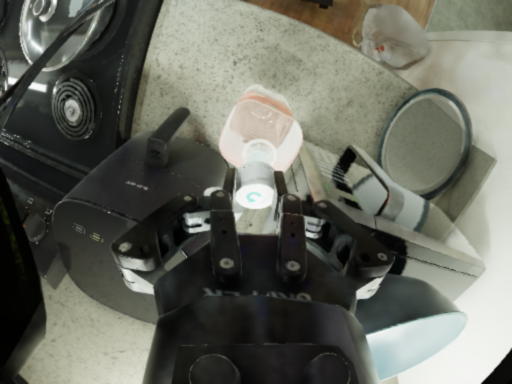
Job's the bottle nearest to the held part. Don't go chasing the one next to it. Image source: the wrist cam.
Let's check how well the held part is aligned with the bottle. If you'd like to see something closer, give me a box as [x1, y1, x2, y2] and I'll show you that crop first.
[220, 120, 320, 220]
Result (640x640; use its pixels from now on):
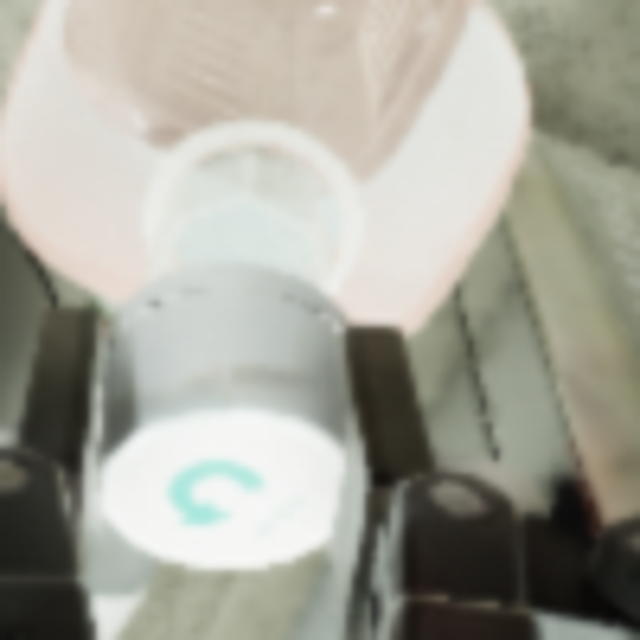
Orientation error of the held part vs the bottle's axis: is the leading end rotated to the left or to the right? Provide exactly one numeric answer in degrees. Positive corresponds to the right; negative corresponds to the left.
-3.2
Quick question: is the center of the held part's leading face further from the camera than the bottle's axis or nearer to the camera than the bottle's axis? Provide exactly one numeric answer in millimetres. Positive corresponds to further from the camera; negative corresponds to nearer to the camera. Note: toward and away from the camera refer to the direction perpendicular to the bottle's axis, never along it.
0.7
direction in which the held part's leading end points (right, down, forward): [0.01, -0.76, 0.65]
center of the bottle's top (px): [239, 280]
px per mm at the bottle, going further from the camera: 6.8
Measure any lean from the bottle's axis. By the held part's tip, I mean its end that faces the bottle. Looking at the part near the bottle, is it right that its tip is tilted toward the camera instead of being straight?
Yes
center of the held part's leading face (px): [231, 352]
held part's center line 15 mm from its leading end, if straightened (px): [225, 411]
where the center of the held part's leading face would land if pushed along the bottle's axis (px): [237, 285]
